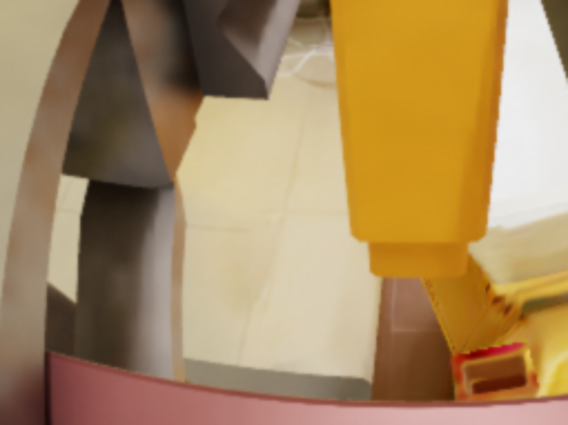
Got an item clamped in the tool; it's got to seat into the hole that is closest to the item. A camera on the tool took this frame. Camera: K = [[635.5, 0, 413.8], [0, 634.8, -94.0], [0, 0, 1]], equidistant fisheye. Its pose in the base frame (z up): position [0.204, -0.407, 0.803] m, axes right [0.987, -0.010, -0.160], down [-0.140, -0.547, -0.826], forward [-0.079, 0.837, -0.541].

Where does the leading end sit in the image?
(418, 255)
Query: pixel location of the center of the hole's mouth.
(494, 373)
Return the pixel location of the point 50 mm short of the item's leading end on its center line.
(418, 124)
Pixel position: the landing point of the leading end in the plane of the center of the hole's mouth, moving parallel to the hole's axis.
(462, 365)
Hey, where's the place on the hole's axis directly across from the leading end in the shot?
(467, 267)
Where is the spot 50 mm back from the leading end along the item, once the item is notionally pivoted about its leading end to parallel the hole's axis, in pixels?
(382, 160)
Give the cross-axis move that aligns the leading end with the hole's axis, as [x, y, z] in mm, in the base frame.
[13.5, -5.5, 0.0]
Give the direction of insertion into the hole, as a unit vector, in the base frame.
[0.00, 0.00, -1.00]
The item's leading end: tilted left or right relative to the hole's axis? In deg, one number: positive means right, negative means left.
-12
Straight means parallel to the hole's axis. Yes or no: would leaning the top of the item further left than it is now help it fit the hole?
yes
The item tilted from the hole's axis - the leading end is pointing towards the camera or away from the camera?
Towards
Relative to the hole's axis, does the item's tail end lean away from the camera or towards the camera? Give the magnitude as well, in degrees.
Away, 10°
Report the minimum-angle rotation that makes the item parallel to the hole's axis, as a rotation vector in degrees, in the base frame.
[12, -9, 0]
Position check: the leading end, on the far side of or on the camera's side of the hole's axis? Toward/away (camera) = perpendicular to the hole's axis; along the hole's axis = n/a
Far side
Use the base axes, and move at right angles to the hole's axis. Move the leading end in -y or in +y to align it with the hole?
-y
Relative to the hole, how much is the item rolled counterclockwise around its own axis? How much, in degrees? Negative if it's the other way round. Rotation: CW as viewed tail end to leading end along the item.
-4
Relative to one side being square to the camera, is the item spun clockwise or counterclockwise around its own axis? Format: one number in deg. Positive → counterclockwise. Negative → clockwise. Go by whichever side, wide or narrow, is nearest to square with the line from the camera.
0
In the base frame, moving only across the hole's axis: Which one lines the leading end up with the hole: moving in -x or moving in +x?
+x
